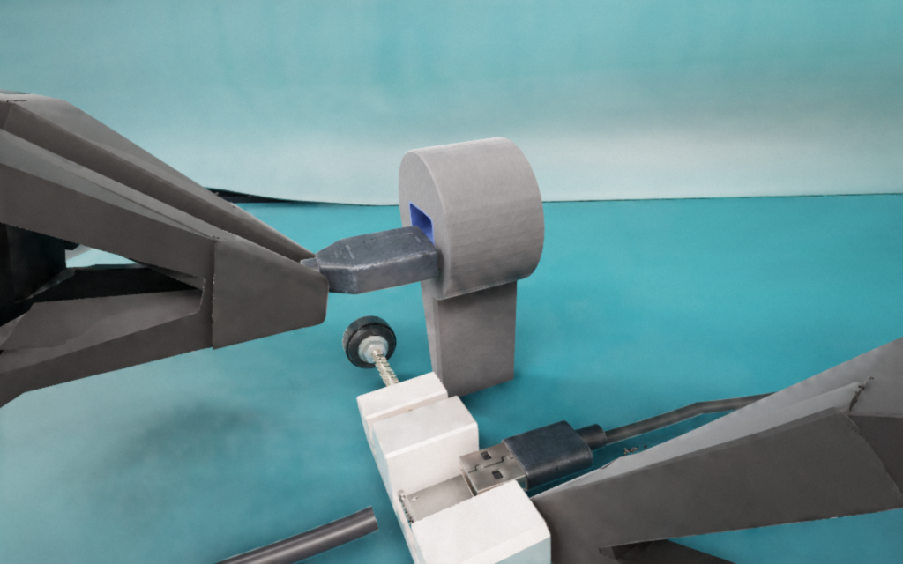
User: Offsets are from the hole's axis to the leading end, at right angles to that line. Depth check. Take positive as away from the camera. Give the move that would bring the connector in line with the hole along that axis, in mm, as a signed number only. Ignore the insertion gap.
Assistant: +7

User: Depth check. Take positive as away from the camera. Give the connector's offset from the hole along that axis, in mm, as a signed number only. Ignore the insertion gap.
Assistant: -7

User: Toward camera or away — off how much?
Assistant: 7 mm toward the camera.

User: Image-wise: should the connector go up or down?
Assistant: Up

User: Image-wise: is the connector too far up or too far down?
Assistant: Too far down
